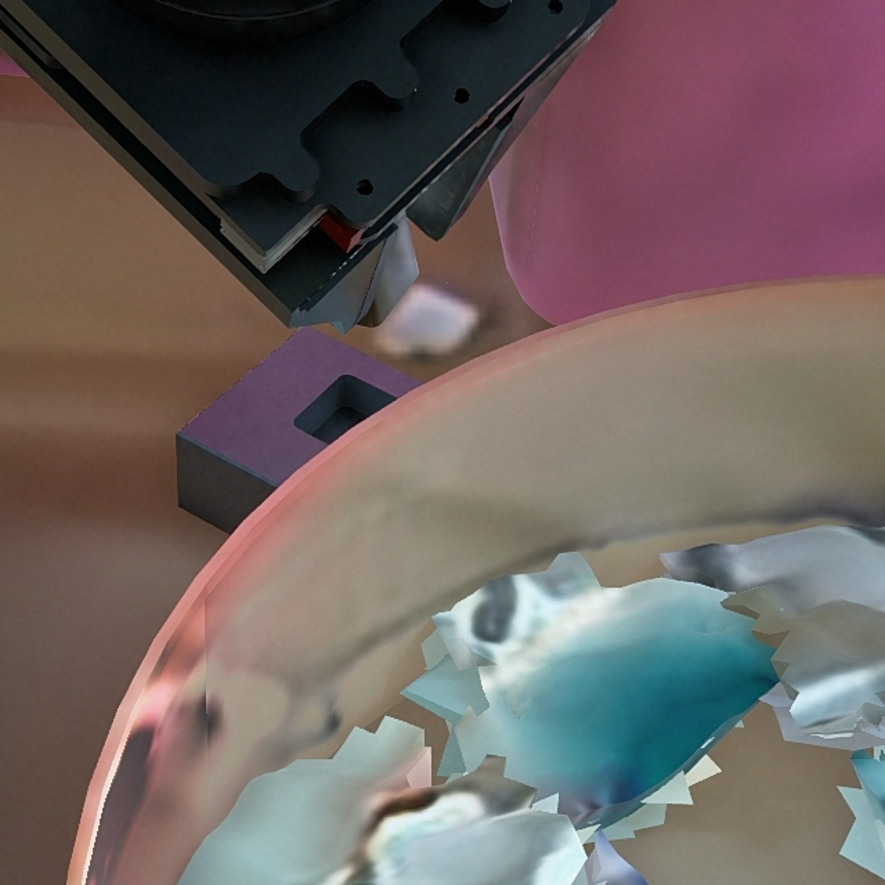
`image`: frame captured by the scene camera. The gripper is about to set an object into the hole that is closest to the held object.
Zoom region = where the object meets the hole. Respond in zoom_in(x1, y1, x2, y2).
zoom_in(170, 190, 570, 590)
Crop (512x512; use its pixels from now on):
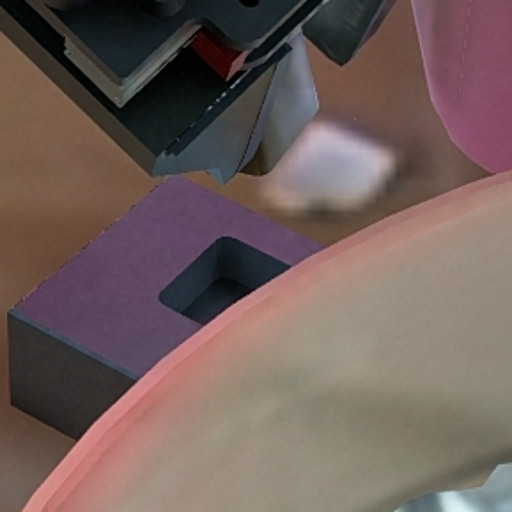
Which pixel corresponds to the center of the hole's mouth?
(246, 295)
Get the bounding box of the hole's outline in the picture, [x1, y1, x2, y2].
[149, 233, 341, 360]
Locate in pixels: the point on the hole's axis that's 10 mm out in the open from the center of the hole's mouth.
(248, 248)
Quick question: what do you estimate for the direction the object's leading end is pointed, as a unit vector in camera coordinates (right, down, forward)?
[0.16, 0.77, 0.62]
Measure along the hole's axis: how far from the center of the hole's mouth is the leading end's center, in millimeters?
33.4 mm
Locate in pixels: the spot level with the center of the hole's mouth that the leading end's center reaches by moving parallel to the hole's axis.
(228, 291)
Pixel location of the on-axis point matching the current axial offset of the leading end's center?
(254, 132)
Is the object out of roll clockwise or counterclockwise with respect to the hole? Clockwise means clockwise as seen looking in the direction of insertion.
Counterclockwise
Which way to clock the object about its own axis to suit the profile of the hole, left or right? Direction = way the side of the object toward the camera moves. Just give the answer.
Left
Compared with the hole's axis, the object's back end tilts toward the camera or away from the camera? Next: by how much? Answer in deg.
Away, 4°
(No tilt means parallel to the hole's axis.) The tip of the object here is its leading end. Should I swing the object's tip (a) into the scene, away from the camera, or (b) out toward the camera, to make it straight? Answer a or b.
a
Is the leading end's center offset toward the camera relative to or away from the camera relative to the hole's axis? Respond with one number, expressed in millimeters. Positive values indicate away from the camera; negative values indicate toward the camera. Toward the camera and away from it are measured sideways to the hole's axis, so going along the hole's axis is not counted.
0.6
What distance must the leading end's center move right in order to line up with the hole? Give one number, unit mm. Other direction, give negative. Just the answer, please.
2.9
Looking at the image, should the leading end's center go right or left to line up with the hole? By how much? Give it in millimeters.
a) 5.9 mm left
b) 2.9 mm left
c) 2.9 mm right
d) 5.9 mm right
c
